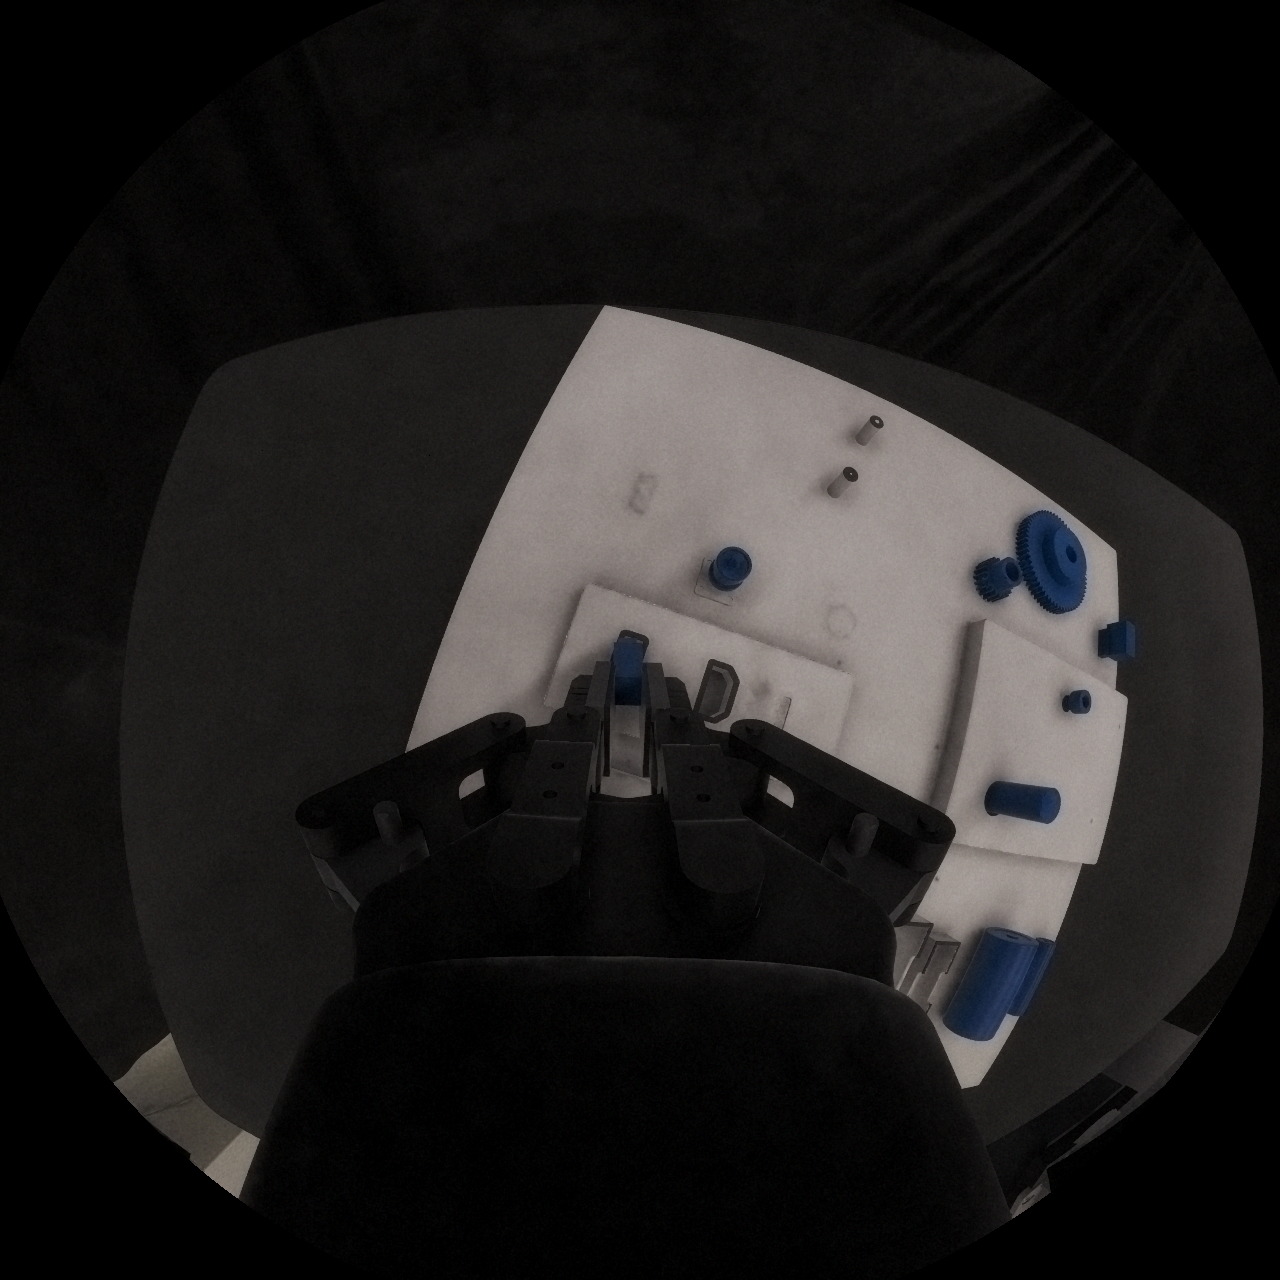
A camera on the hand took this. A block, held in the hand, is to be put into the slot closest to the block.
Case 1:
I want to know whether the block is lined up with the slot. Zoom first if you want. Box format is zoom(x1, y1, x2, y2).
zoom(580, 590, 700, 710)
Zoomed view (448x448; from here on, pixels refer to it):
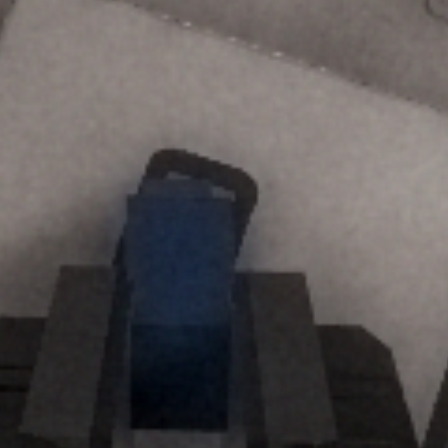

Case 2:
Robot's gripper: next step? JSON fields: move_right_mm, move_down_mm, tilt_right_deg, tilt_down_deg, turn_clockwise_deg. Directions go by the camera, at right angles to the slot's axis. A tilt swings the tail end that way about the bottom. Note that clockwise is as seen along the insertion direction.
{"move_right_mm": -0.3, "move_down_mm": -0.2, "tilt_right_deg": 0, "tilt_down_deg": -27, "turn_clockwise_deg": 18}

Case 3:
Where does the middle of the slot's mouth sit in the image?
[171, 269]

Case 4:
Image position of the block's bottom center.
[176, 265]

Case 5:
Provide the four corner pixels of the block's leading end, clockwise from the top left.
[143, 177], [210, 178], [207, 349], [142, 348]

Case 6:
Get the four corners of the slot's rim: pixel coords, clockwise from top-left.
[167, 167], [237, 191], [176, 373], [105, 349]

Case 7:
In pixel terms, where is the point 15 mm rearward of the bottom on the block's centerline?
[178, 323]

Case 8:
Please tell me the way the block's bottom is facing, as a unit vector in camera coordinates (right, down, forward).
[-0.04, -0.31, 0.95]

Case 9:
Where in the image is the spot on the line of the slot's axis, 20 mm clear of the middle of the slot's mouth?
[175, 245]

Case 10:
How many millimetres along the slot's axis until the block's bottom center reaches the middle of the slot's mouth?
Unclear when looking along the axis: about 3 to 22 mm. A look from the side would settle it.

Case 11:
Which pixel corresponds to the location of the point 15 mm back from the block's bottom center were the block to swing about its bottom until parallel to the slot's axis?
[178, 246]

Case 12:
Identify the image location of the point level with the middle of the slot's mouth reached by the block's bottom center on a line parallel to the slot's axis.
[174, 271]
